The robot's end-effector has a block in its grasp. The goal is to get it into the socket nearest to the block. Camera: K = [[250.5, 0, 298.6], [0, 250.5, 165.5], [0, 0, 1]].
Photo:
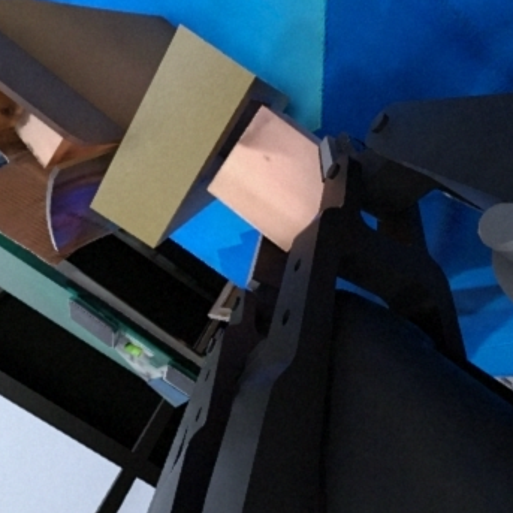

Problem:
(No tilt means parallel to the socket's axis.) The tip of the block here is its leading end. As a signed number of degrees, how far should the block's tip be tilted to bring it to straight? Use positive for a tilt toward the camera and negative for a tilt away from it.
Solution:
+5°

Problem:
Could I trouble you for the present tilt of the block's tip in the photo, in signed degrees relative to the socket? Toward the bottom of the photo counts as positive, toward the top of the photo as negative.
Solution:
-3°
